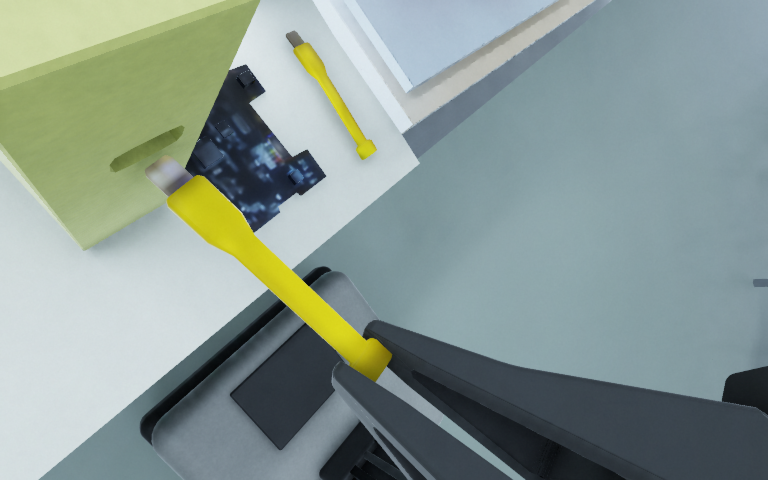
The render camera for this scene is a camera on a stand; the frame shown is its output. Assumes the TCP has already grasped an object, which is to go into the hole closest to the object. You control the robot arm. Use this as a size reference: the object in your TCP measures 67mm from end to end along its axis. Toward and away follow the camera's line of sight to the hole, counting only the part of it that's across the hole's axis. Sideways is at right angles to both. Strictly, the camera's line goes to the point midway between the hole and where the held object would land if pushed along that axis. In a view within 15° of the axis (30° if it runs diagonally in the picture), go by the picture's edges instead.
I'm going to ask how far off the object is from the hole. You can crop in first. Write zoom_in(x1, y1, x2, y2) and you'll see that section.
zoom_in(0, 40, 280, 320)
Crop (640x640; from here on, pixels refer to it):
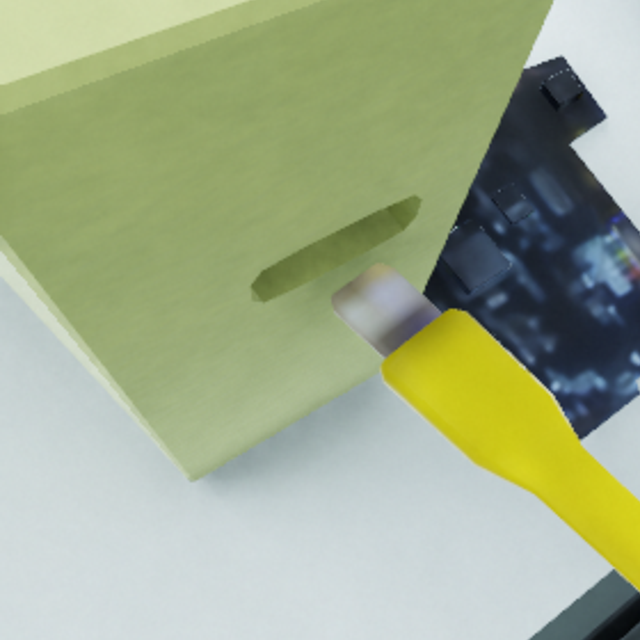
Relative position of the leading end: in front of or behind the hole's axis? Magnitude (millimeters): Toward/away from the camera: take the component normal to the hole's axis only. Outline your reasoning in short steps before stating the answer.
Leading end at (355, 281), hole at (339, 249)
Gap along the axis ≈ 2.1 mm
Pushed straight in, it lands at (338, 260)
Its miss has a component of 9.8 px away from the viewer
Scale that way ≈ 2.94 px/mm
Offset = 9.8 / 2.94 = 3.3 mm
Final answer: Behind, 3.3 mm
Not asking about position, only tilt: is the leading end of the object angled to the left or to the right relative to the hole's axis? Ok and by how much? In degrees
Left, 8°
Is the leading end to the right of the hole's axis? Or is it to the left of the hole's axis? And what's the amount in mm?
Left, 0.6 mm
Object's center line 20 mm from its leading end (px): (526, 440)
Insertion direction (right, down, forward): [-0.55, -0.80, -0.23]
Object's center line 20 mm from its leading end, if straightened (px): (501, 461)
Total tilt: 9°
